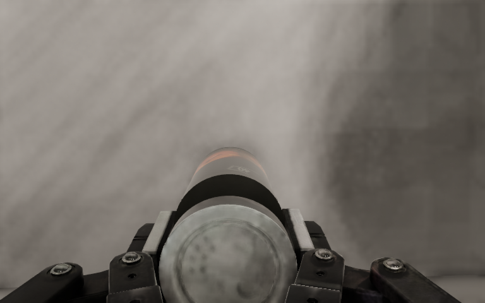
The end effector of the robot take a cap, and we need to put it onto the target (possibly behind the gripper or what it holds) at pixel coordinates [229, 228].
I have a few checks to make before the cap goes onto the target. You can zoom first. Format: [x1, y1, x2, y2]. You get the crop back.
[110, 63, 350, 303]
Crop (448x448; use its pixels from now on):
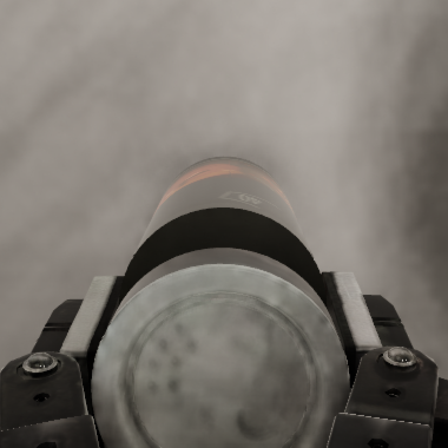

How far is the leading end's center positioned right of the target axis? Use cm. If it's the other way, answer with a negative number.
0.02

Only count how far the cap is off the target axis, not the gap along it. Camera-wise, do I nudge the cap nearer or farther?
nearer
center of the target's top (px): (223, 309)
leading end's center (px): (222, 363)
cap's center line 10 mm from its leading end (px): (221, 386)
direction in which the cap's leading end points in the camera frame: [-0.01, -0.12, 0.99]
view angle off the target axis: 18°
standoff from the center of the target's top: 1.85 cm
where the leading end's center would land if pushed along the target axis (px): (223, 326)
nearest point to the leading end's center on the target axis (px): (222, 343)
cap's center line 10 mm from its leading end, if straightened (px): (221, 387)
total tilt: 1°
